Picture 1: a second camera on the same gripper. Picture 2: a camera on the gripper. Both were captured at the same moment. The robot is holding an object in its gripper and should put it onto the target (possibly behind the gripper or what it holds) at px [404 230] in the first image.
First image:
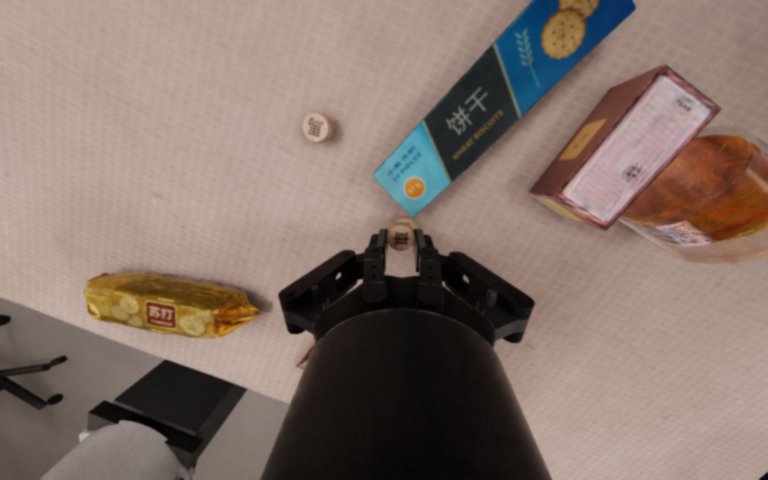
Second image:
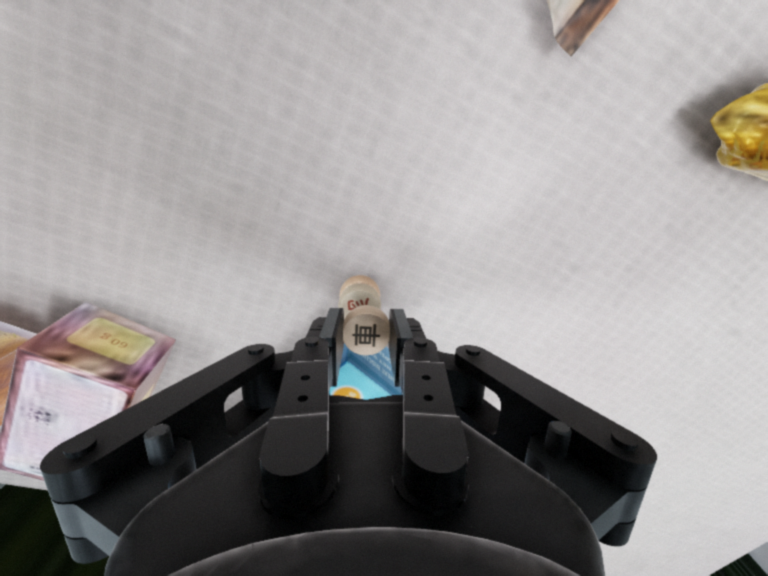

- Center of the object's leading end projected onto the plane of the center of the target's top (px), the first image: (400, 230)
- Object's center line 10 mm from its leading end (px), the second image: (366, 334)
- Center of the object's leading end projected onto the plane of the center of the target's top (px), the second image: (366, 309)
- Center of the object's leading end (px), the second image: (366, 325)
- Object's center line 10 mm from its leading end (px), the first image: (400, 238)

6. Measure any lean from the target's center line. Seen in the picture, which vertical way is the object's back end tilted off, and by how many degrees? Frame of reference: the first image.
Down, 5°

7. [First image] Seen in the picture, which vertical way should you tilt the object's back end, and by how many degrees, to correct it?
Up, 5°
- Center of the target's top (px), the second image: (359, 309)
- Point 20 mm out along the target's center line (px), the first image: (404, 235)

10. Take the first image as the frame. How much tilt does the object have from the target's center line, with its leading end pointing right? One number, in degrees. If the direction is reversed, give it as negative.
-1
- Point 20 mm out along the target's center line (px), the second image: (359, 328)
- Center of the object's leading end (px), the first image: (400, 234)
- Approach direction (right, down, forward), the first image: [0.08, -0.28, 0.96]
